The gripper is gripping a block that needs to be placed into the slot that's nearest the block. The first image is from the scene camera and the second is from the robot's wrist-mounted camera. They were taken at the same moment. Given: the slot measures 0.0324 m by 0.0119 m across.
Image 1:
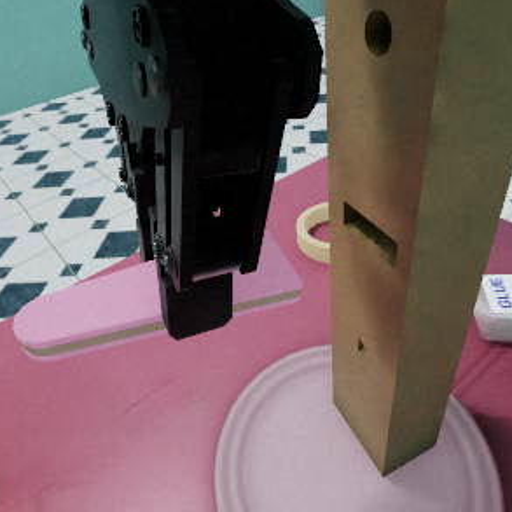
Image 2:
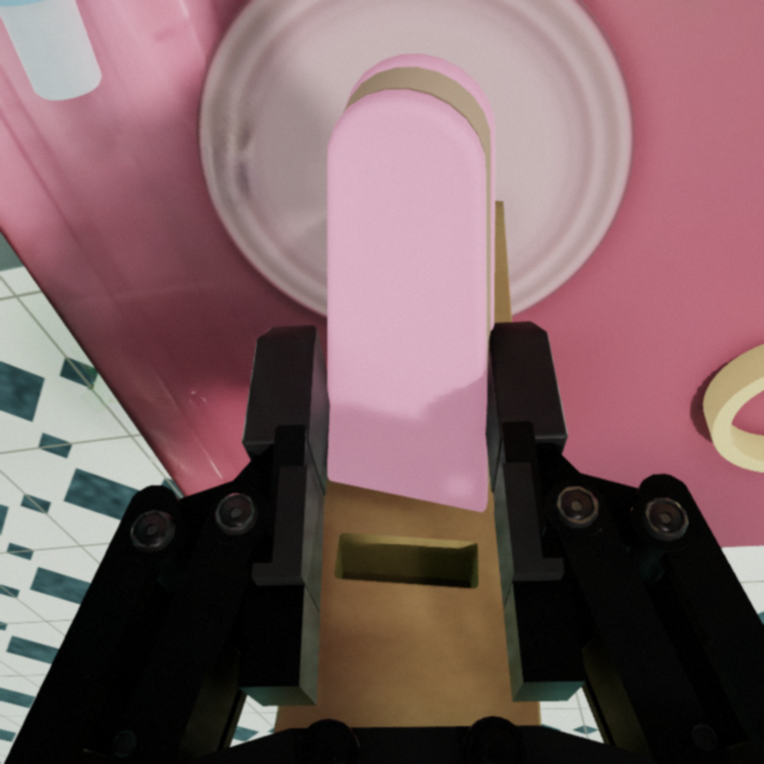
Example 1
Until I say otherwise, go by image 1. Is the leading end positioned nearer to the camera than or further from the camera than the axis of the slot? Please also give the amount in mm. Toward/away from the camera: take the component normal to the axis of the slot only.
nearer, 2 mm

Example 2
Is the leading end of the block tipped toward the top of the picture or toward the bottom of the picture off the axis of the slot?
down

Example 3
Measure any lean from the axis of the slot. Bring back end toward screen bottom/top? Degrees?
Toward screen bottom, 5.6°

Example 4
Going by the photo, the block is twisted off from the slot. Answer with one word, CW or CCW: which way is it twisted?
CW

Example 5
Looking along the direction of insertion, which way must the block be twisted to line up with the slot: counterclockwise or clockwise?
counterclockwise

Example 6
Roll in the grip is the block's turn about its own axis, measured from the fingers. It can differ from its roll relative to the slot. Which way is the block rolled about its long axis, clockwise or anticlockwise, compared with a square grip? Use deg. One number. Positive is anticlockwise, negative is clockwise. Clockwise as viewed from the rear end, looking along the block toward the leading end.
-14.1

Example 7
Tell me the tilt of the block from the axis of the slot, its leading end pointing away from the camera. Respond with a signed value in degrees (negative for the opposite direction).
5.9
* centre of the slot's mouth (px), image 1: (367, 233)
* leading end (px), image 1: (281, 260)
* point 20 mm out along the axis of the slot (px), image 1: (321, 251)
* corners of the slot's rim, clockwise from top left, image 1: (343, 200), (398, 243), (395, 269), (343, 224)
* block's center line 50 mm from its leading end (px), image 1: (132, 302)
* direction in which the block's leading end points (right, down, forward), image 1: [0.90, -0.22, 0.36]
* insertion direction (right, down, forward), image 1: [0.90, -0.33, 0.28]
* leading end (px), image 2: (410, 476)
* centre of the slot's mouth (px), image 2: (407, 559)
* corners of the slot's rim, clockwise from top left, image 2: (340, 532), (477, 541), (478, 588), (333, 578)
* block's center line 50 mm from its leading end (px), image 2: (415, 293)
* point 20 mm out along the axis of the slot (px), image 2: (409, 509)
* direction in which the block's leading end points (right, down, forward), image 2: [0.02, 0.59, 0.81]
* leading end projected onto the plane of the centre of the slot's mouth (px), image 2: (405, 572)
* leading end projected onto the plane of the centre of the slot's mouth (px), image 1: (368, 226)

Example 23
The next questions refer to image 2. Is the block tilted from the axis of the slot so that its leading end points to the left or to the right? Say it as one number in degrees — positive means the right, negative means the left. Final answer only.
0.5
